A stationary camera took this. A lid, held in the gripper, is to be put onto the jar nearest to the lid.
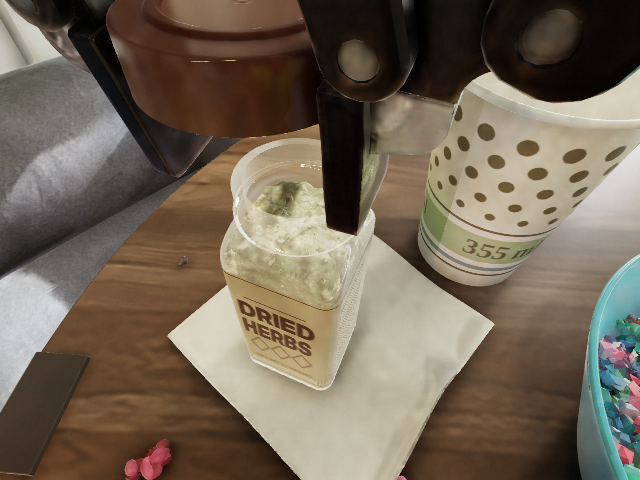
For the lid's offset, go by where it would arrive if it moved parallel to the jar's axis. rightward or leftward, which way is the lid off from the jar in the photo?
leftward
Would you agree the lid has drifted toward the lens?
Yes
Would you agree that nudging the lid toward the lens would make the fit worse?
Yes
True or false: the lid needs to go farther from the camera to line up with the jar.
True
